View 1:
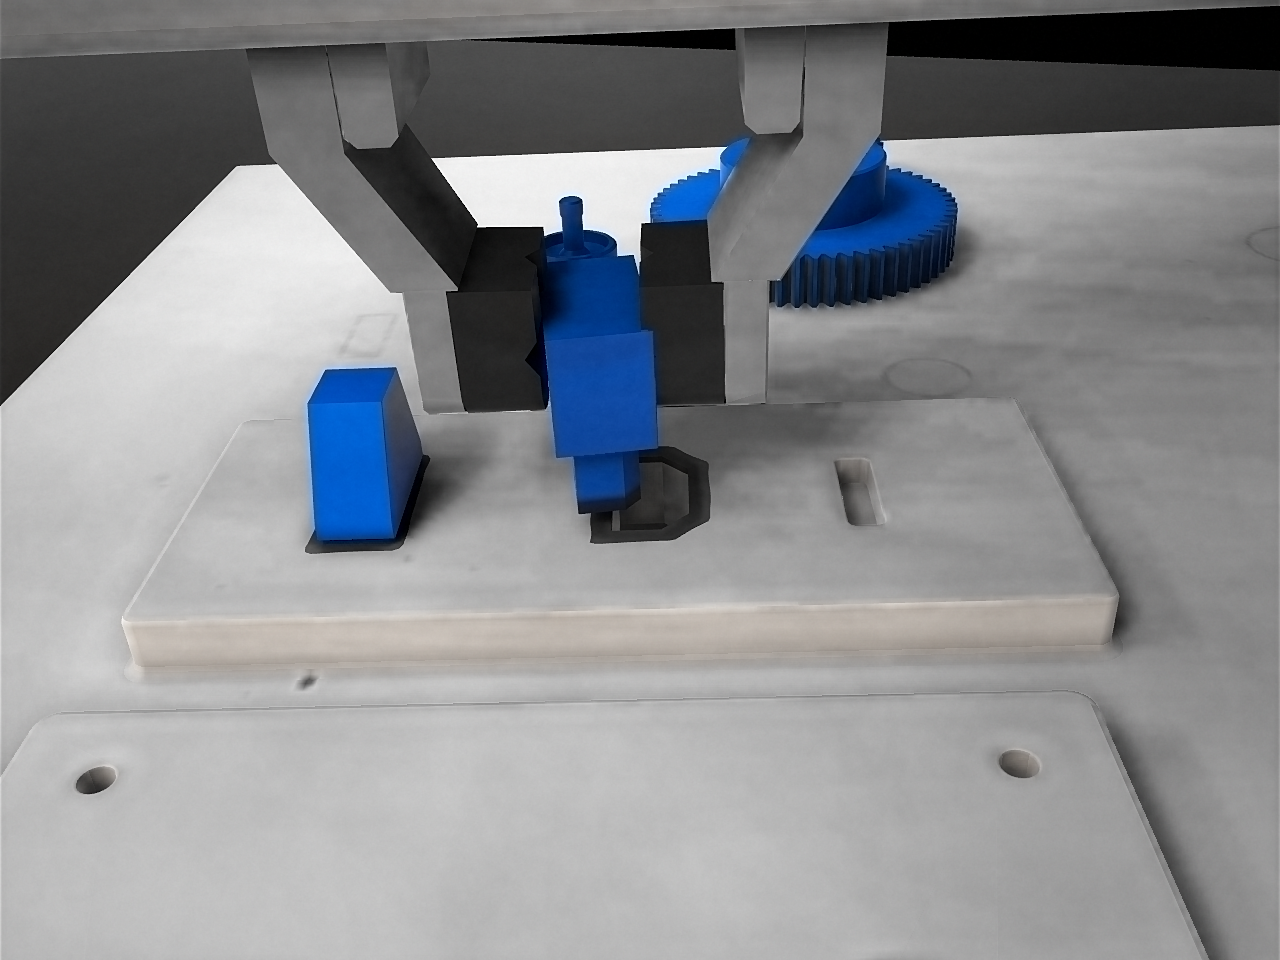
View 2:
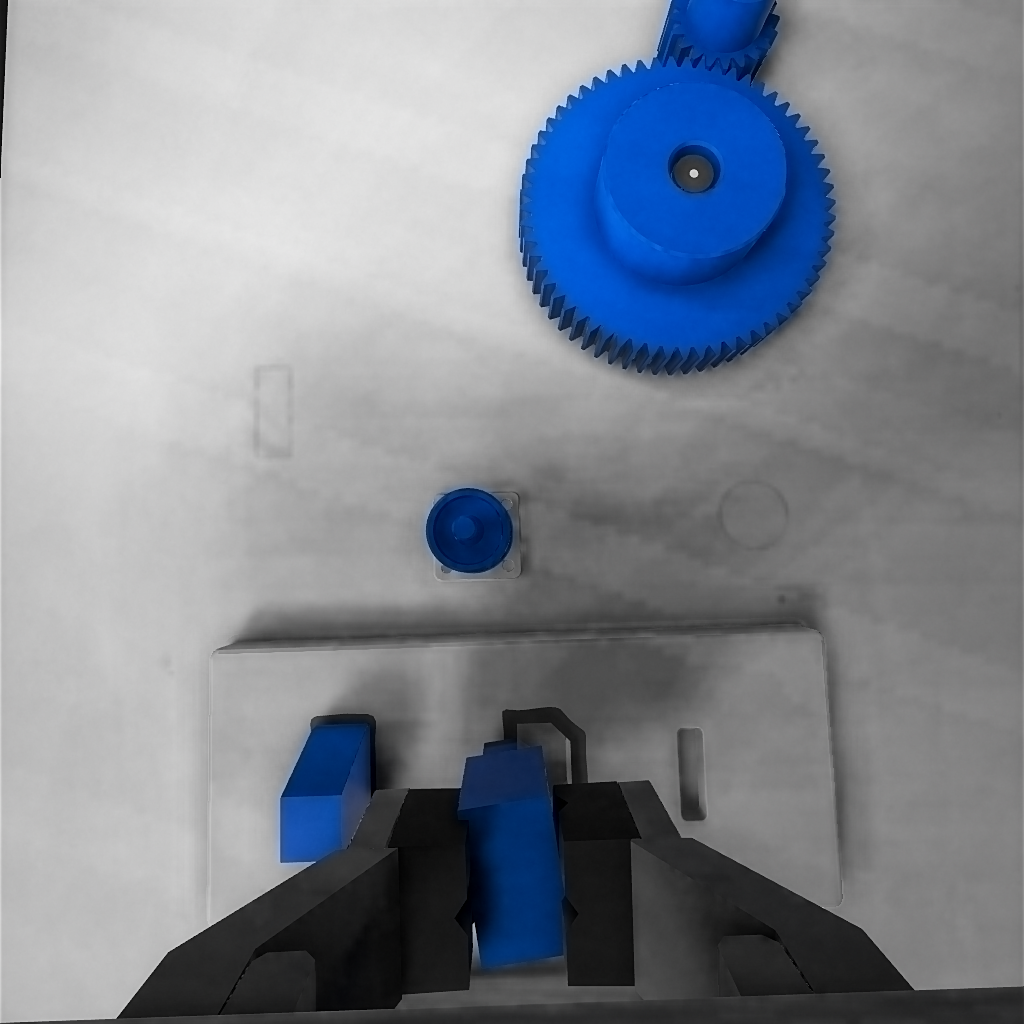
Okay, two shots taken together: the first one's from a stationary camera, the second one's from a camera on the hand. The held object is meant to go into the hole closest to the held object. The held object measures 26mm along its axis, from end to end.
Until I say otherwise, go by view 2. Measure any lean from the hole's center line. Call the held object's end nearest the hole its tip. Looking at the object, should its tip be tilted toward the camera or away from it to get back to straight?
away

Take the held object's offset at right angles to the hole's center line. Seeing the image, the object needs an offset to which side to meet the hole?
The right

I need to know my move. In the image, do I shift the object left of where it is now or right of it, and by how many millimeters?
Right of it, 5.9 mm

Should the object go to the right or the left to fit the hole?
It should go to the right.
